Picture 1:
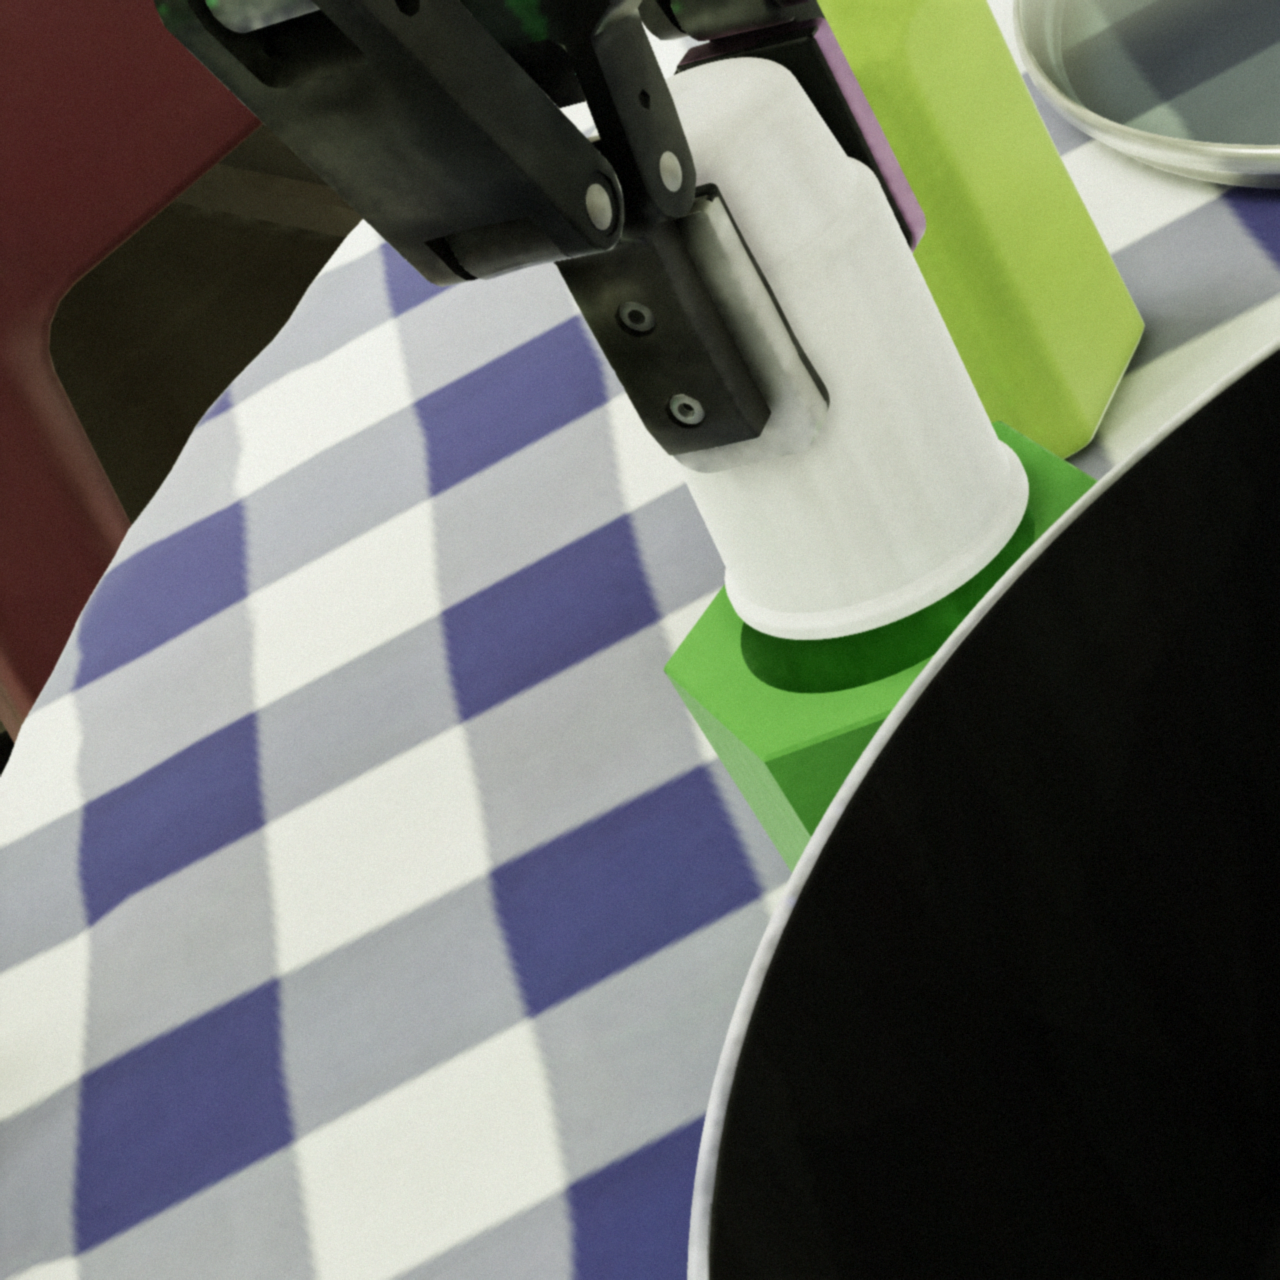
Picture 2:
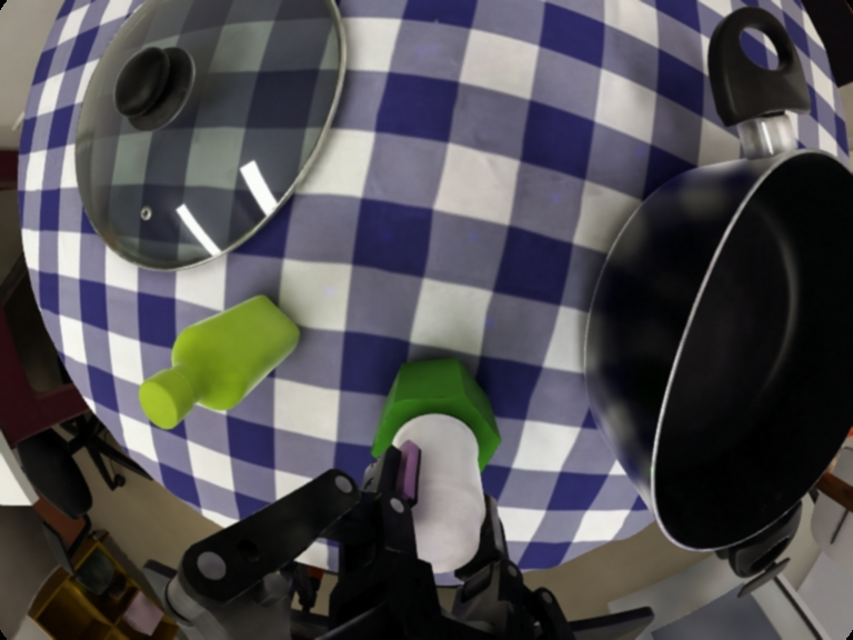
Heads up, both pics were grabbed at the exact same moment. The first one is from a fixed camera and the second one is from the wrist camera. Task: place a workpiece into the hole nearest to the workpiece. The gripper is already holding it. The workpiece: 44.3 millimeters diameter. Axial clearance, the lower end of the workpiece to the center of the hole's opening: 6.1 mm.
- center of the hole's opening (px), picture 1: (885, 581)
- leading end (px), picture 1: (878, 539)
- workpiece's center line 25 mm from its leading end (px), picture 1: (810, 393)
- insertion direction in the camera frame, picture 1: [0.46, 0.73, 0.50]
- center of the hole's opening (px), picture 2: (435, 448)
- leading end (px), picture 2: (434, 452)
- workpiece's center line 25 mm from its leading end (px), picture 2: (435, 479)
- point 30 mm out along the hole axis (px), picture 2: (435, 484)
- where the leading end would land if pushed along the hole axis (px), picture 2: (434, 445)
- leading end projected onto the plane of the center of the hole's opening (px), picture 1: (897, 572)
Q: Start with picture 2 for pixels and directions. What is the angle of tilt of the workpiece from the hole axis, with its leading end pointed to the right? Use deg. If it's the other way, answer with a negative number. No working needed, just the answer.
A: -0.2
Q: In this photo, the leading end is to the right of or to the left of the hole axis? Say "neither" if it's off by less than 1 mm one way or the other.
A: neither
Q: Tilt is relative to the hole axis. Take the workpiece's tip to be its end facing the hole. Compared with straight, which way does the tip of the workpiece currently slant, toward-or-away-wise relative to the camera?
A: Away from the camera
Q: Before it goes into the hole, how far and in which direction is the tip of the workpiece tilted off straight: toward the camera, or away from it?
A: 4.2° away from the camera
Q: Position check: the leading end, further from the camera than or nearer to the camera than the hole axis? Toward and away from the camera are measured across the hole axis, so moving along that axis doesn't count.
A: nearer
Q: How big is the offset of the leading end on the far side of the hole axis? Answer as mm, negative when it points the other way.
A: -2.1
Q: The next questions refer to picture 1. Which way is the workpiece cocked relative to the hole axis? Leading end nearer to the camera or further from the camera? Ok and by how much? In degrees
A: 0.3° nearer
